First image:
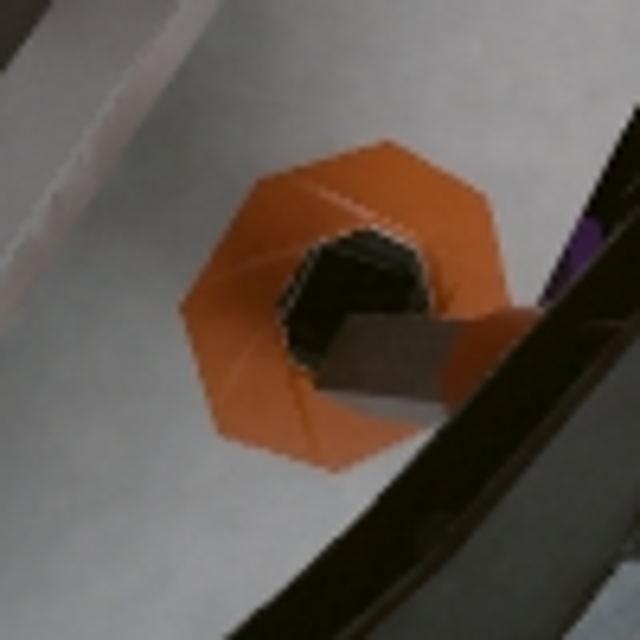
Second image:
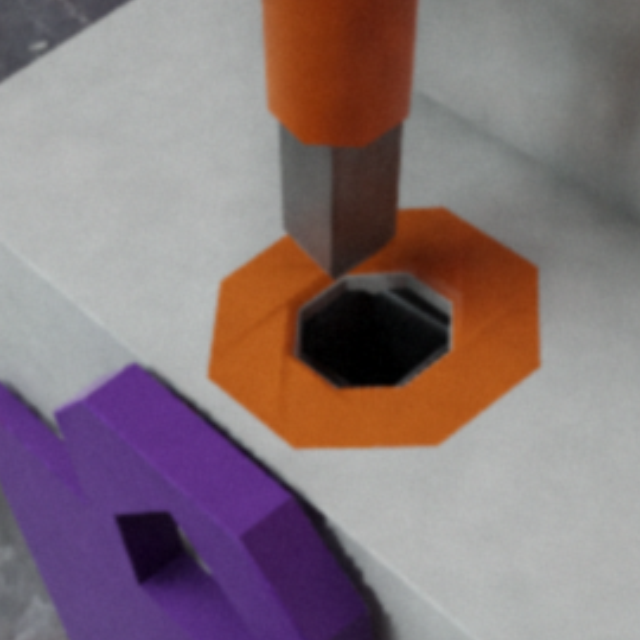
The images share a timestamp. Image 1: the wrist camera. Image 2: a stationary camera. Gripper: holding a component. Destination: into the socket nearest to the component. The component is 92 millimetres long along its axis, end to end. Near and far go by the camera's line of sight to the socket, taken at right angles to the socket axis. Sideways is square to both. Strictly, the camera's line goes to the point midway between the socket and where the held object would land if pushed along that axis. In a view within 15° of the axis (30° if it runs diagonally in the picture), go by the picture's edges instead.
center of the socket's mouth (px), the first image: [363, 306]
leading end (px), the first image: [347, 365]
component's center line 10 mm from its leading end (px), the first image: [412, 371]
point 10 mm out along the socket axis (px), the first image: [413, 325]
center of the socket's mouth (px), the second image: [372, 322]
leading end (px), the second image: [339, 249]
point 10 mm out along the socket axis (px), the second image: [365, 248]
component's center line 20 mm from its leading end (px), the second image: [340, 109]
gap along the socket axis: 5 mm
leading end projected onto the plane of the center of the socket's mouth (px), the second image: [343, 286]
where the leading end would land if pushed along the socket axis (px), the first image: [322, 354]
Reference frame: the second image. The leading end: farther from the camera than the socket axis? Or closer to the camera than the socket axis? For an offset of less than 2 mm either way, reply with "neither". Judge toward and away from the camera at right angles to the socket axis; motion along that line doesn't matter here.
farther
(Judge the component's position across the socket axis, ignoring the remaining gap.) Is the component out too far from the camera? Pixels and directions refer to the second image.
Yes
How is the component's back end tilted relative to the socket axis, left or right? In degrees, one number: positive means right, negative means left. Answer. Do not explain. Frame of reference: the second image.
+5
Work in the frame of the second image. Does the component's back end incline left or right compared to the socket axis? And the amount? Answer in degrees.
5° right
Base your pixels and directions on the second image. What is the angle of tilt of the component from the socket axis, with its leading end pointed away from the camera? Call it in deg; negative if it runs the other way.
+10
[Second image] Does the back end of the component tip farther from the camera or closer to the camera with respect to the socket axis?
closer
